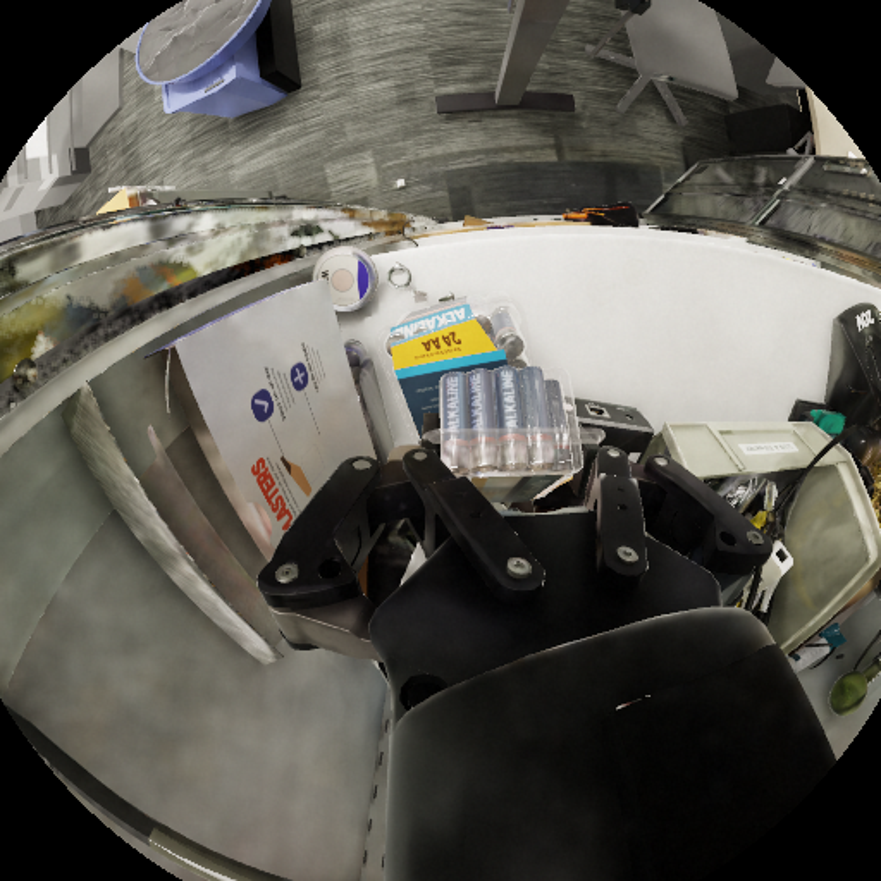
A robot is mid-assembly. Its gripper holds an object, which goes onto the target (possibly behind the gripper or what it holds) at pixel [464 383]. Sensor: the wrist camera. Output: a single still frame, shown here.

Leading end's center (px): (497, 399)
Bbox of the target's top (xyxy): [380, 305, 538, 447]
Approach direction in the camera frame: [0.06, -0.57, 0.82]
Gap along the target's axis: 2.4 cm
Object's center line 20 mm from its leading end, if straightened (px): (501, 421)
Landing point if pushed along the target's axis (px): (494, 378)
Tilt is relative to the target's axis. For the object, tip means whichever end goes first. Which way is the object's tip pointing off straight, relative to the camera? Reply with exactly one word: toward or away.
toward
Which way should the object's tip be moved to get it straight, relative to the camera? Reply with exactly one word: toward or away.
away
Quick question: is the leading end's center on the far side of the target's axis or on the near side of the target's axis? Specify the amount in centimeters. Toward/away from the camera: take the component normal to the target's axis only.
0.1 cm to the near side
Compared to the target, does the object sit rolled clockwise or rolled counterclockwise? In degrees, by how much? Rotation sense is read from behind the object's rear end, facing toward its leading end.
16.0° clockwise
